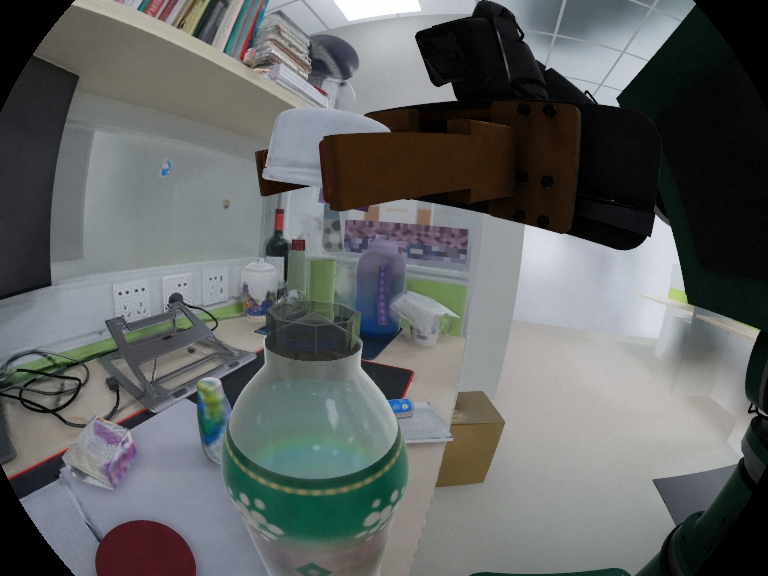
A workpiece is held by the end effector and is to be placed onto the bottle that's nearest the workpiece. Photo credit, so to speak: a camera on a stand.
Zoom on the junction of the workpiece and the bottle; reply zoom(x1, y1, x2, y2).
zoom(150, 80, 510, 440)
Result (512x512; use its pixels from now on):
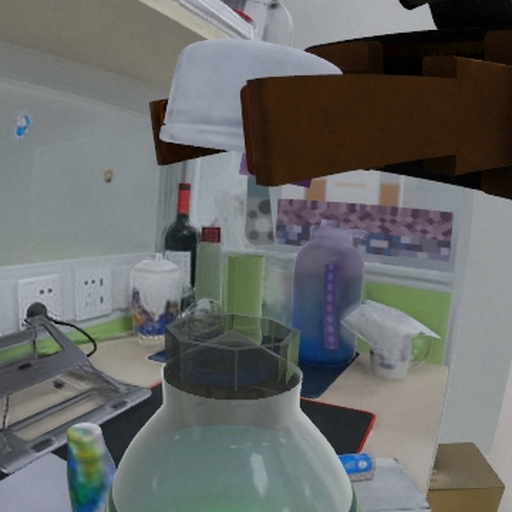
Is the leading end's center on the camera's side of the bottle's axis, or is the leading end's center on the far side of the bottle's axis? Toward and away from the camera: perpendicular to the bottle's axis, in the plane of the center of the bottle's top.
camera's side
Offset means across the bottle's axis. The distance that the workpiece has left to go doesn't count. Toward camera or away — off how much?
1.7 mm toward the camera.
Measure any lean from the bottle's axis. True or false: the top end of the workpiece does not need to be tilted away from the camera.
False
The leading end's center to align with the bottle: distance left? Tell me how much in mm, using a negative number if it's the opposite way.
0.3
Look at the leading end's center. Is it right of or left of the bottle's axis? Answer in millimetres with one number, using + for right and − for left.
0.3
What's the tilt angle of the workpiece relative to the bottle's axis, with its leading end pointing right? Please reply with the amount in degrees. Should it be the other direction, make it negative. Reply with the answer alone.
-4
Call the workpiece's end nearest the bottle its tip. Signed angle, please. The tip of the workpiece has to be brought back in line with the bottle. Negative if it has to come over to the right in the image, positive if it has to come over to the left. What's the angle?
-4°
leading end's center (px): (246, 151)
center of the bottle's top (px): (233, 328)
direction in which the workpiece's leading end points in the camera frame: [-0.19, 0.94, 0.28]
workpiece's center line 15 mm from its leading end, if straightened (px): (255, 70)
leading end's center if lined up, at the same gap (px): (244, 152)
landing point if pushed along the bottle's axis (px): (235, 330)
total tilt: 9°
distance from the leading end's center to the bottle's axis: 1.8 mm
